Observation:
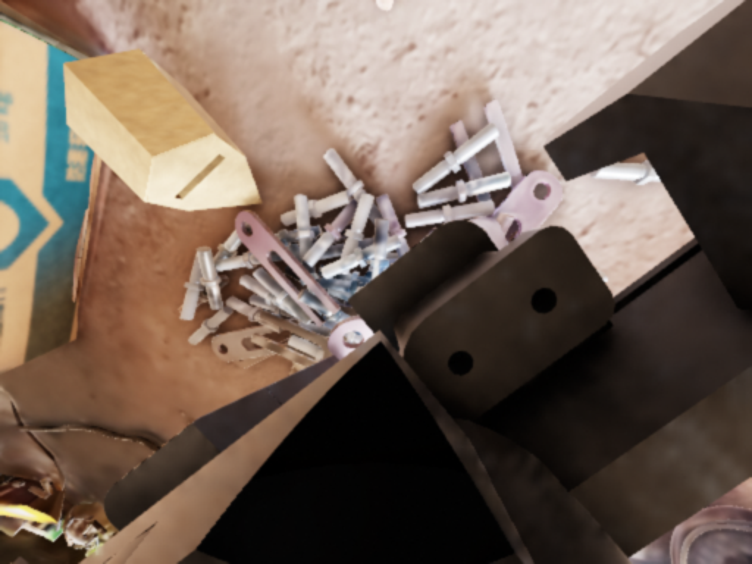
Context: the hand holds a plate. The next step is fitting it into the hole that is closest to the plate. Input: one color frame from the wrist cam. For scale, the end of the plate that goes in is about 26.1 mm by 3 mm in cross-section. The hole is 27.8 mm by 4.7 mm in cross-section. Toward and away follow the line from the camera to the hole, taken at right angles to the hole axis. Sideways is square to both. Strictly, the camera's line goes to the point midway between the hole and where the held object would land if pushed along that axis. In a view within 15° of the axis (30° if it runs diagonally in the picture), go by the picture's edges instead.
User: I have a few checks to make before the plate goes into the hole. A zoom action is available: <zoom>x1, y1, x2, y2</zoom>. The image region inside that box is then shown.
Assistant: <zoom>40, 30, 400, 390</zoom>
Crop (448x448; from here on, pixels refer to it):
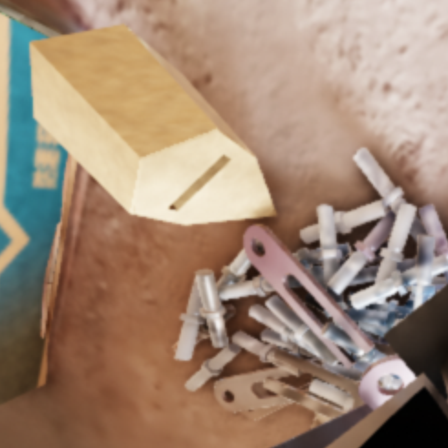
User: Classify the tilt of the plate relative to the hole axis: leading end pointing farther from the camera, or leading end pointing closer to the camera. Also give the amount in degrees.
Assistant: 14 deg closer
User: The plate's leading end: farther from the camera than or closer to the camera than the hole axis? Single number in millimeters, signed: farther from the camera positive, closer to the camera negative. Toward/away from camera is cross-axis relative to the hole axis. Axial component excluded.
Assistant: -13.5
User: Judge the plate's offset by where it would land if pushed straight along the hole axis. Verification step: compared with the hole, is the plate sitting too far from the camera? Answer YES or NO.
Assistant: NO
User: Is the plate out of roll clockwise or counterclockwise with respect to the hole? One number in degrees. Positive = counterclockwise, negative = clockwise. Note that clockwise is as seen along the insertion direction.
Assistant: 9
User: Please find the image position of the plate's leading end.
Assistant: (372, 365)
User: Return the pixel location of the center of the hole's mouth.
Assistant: (199, 183)
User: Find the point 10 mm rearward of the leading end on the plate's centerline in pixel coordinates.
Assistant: (390, 382)
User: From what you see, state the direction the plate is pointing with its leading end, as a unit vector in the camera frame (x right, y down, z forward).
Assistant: [-0.61, -0.70, -0.38]
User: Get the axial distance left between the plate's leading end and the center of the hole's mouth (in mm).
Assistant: 88.4
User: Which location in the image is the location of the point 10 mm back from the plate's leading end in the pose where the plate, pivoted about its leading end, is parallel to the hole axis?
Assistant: (390, 385)
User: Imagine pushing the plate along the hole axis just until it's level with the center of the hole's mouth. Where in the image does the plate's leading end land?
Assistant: (181, 161)
